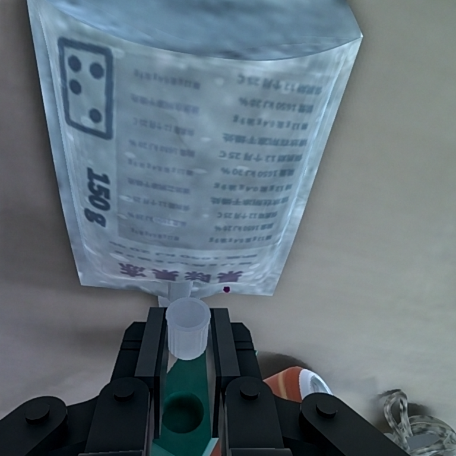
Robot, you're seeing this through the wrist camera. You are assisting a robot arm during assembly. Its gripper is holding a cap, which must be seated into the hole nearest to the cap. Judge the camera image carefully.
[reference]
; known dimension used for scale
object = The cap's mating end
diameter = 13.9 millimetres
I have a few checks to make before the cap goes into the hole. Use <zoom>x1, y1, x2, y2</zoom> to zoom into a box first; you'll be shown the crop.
<zoom>70, 246, 280, 456</zoom>
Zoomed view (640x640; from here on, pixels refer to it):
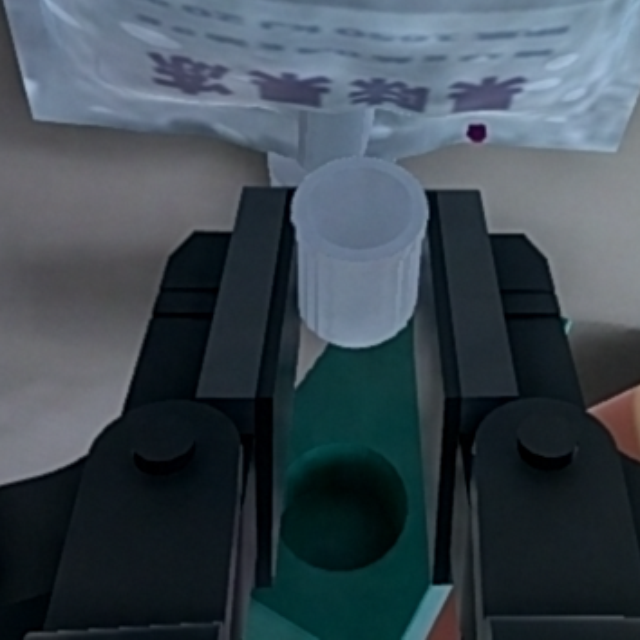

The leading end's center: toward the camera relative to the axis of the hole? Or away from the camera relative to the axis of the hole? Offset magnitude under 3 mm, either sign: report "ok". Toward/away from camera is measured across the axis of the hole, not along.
away

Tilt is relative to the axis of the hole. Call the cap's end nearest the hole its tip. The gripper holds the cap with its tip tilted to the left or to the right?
The tip is tilted to the right.

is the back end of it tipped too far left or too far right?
left

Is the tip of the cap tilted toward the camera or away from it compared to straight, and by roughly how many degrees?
Away from the camera, 2°

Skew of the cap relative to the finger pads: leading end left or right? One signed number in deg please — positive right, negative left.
0

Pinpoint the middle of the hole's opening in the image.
[341, 504]

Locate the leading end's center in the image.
[356, 303]

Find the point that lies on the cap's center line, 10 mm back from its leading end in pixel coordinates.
[358, 248]

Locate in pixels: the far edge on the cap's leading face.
[363, 255]

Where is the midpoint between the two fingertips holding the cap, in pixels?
[359, 291]

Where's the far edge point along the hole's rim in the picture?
[349, 442]

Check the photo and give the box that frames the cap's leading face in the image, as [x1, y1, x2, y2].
[297, 255, 415, 354]

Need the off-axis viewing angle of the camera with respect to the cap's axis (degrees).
36°

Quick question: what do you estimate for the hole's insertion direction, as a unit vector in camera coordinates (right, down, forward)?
[-0.15, 0.81, 0.57]

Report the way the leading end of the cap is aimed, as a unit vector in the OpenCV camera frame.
[-0.08, 0.80, 0.59]

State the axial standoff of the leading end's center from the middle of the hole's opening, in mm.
24.4 mm

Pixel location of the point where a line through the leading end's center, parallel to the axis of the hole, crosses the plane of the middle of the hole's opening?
[340, 423]

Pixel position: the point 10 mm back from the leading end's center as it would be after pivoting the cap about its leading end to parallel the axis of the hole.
[364, 246]
